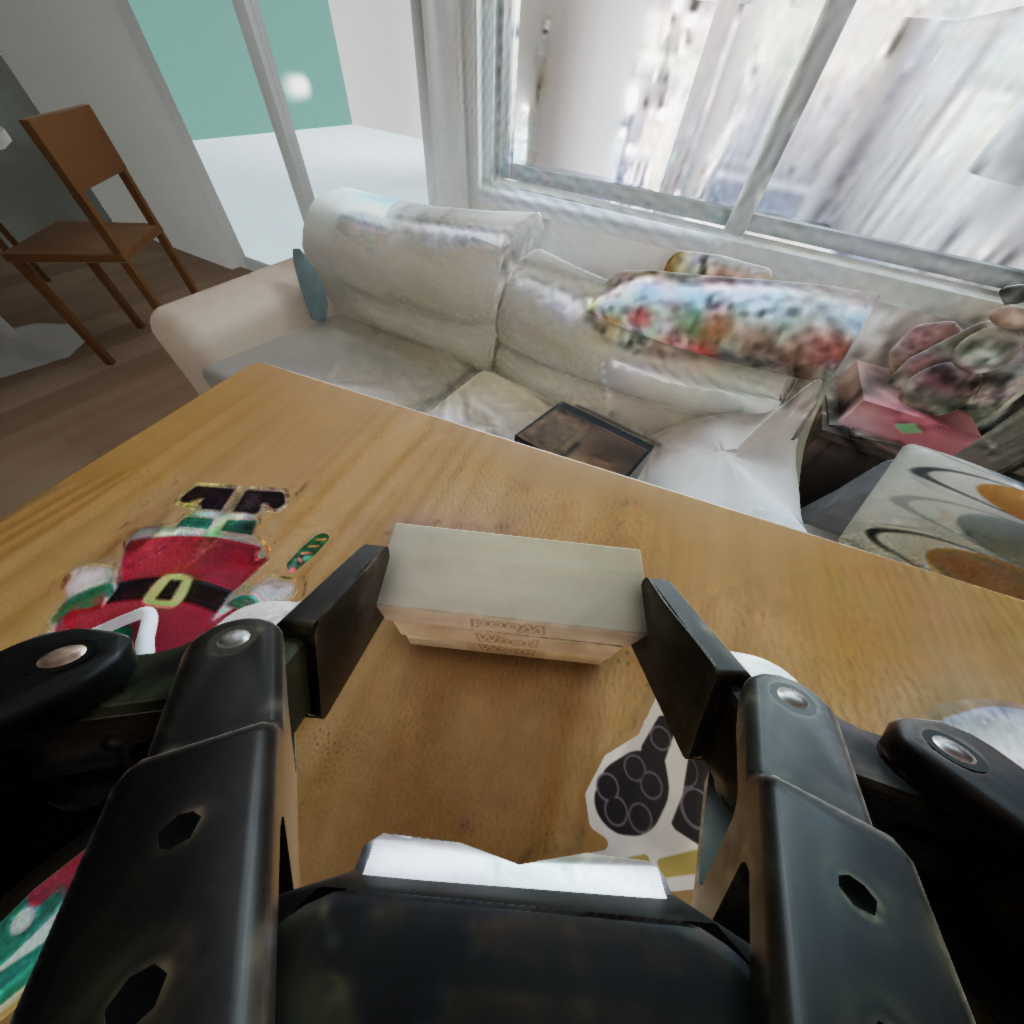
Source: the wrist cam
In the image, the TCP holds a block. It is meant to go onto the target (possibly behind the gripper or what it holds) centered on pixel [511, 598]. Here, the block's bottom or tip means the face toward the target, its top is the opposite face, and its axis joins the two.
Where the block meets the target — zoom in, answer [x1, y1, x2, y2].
[350, 320, 830, 800]
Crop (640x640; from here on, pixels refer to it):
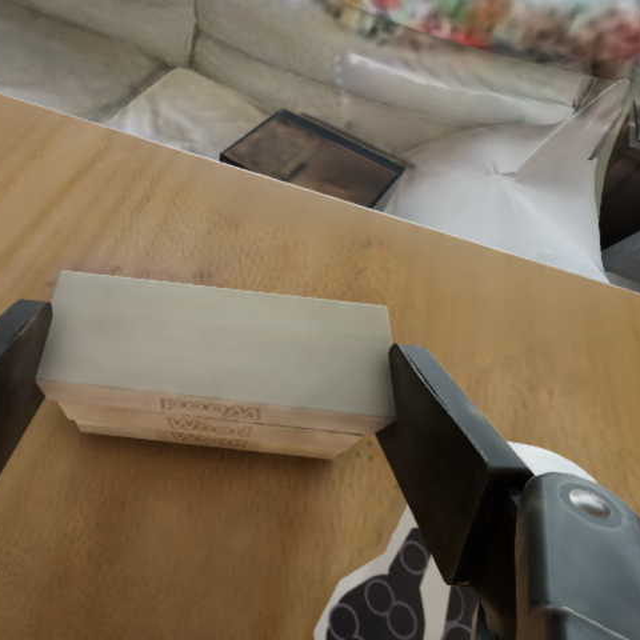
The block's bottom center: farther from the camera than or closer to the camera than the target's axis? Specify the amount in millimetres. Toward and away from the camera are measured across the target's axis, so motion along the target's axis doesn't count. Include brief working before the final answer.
Bottom at (215, 363), target at (214, 371)
Gap along the axis ≈ 10.0 mm
Pushed straight on, it lands at (212, 379)
Its miss has a component of 8.6 px closer to the camera
Scale that way ≈ 3.72 px/mm
Offset = 8.6 / 3.72 = 2.3 mm
Answer: Closer, 2.3 mm
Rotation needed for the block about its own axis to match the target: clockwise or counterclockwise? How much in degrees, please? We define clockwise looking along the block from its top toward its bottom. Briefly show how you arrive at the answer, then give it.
Across its bottom, its midline runs from (58, 346) to (371, 380)
Matched to the target, that would run from (59, 345) to (371, 381)
So it's rolled about 0°
Answer: 0 degrees
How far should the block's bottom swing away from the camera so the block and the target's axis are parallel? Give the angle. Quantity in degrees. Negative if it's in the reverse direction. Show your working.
If it were straight, the block would be seen about 24° from end-on
It's seen about 20° from end-on
Its top leans 24 - 20 = 4° closer to the camera, so its bottom points farther from the camera
Answer: -4
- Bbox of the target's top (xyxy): [54, 312, 365, 437]
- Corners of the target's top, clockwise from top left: (81, 312), (355, 344), (365, 437), (54, 401)
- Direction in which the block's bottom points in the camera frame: [-0.07, 0.54, 0.84]
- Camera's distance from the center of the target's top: 12.3 cm
